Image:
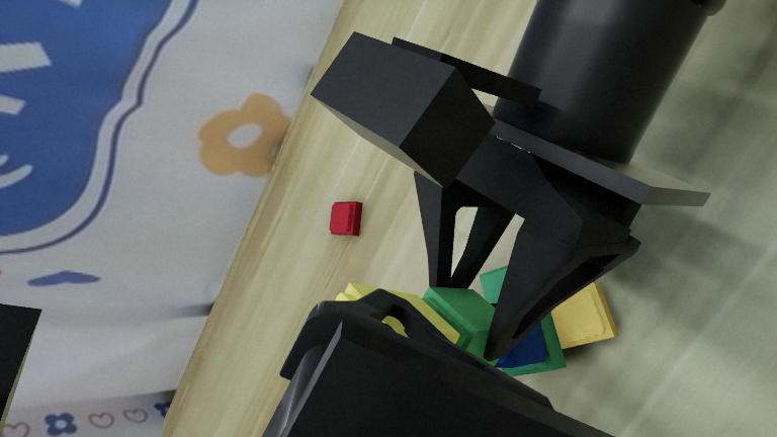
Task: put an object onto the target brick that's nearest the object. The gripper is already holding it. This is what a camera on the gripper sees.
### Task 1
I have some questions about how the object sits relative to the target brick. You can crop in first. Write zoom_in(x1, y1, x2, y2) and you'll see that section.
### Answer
zoom_in(340, 230, 510, 400)
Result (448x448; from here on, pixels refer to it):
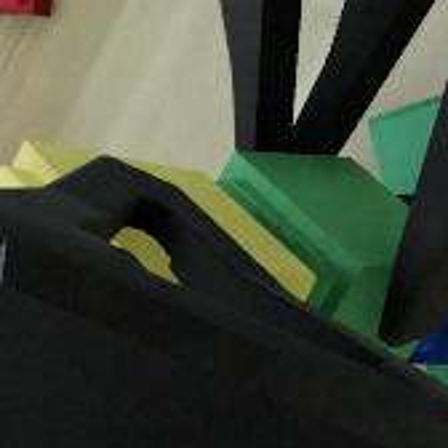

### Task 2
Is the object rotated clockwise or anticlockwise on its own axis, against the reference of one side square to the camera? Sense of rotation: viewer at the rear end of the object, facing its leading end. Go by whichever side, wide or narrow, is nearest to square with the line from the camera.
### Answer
Clockwise

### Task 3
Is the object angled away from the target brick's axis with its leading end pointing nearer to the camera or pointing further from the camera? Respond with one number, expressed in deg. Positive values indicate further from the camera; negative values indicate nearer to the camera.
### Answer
-7

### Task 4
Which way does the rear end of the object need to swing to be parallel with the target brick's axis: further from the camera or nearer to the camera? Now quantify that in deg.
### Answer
7° nearer

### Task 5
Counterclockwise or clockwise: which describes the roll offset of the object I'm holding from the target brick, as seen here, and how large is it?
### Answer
Counterclockwise, 6°.

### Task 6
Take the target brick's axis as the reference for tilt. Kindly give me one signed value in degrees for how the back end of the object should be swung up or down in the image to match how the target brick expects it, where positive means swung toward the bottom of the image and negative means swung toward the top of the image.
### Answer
+7°

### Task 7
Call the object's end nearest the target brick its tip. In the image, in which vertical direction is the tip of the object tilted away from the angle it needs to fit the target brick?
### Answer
Down

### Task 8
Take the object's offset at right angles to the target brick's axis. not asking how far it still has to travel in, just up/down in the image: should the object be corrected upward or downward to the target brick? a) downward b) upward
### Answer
b
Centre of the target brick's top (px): (232, 282)
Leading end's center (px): (218, 304)
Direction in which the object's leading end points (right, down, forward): [0.76, 0.24, 0.60]
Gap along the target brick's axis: 4 mm
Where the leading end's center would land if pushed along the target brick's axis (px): (231, 303)
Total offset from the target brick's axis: 3 mm
